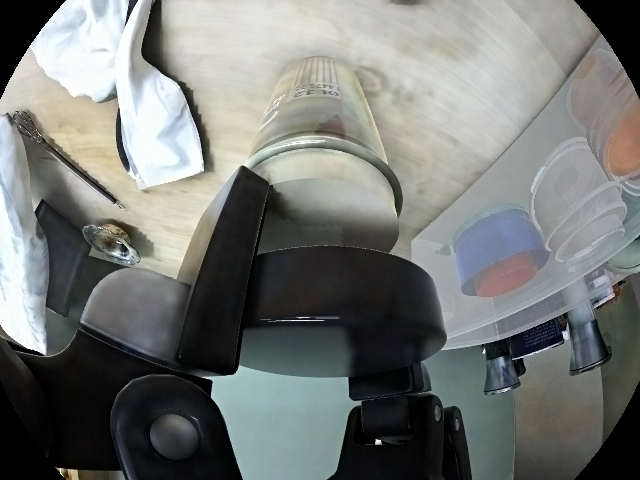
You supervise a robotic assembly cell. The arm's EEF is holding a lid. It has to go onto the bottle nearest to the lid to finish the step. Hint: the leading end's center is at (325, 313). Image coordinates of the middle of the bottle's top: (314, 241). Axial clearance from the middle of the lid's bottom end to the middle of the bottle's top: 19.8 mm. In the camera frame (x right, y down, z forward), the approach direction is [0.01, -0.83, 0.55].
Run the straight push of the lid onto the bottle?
Not yet. Tilt the lid's back end 7° further from the camera, pivoting on its leading end. Move the lid 2.7 mm to the left. Then guide it straight on.
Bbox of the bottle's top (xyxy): [230, 177, 398, 277]
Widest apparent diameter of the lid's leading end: 222 px
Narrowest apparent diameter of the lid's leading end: 98 px
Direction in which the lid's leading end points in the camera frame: [0.01, -0.76, 0.65]
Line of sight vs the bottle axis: 57°
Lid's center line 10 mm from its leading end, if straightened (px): (325, 357)
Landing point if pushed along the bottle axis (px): (324, 240)
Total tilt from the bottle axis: 7°
